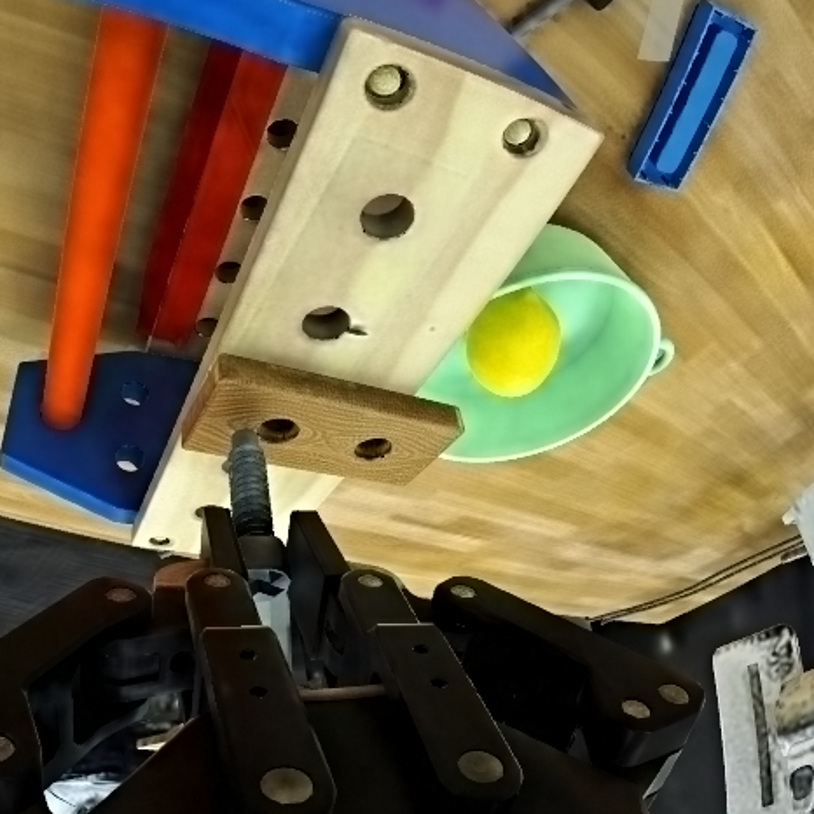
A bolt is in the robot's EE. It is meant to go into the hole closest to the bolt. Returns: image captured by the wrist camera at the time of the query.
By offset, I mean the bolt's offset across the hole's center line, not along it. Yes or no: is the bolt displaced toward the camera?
Yes
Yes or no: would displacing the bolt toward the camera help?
No
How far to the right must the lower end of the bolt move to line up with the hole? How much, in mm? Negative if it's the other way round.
+10.5
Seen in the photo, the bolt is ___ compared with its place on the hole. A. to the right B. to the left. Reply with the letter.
B
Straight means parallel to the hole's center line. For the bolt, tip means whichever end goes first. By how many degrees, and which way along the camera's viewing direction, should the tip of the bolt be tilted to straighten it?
10° toward the camera
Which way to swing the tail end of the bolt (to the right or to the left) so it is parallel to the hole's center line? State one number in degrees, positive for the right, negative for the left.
-3
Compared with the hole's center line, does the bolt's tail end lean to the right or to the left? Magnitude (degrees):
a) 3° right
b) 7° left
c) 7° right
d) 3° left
a
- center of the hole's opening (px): [277, 431]
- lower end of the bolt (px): [244, 437]
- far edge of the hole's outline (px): [278, 442]
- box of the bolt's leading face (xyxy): [230, 427, 258, 446]
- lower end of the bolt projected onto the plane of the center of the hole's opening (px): [243, 420]
